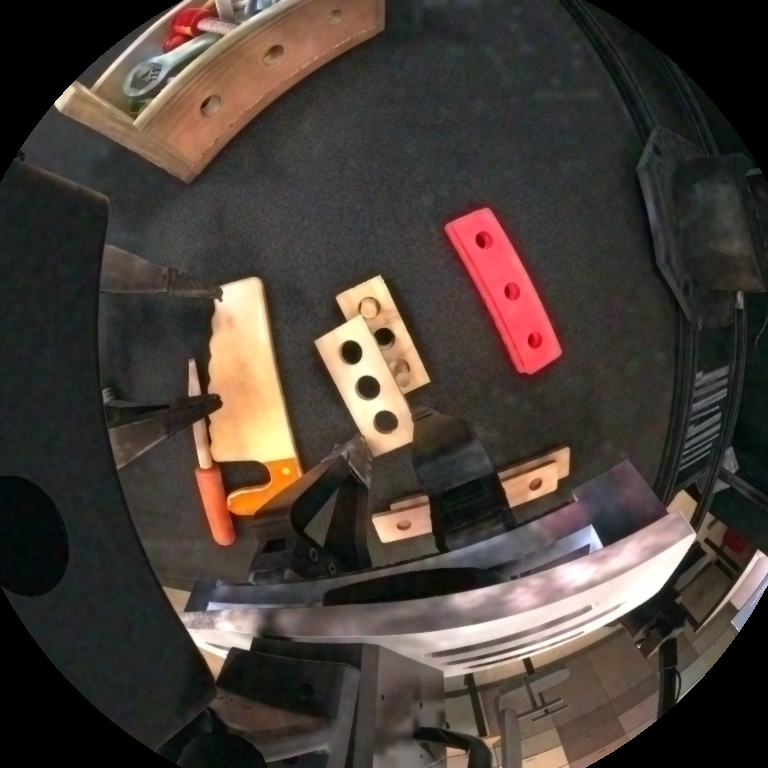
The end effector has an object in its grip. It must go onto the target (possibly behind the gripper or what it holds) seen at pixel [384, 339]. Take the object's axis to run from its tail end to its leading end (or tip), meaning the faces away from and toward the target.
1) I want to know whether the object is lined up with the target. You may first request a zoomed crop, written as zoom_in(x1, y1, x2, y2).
zoom_in(240, 230, 560, 550)
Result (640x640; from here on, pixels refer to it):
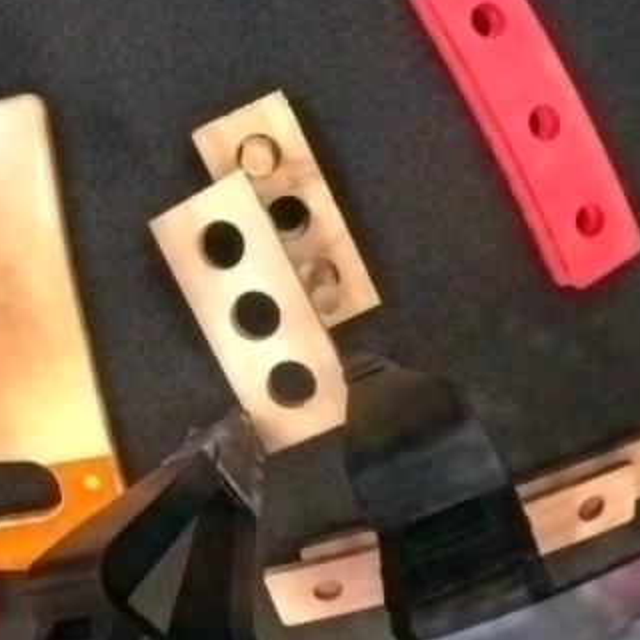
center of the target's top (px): (288, 219)
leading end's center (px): (259, 313)
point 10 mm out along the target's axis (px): (289, 222)
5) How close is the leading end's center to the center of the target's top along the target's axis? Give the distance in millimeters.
Can't tell exactly when looking along the axis: about 16 to 34 mm. A look from the side would help.
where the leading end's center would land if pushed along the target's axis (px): (261, 295)
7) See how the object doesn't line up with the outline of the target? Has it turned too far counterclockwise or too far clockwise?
counterclockwise
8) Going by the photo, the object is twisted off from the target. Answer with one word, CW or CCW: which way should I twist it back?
CW
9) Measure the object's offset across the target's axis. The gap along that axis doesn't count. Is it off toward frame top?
No
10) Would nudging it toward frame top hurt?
No
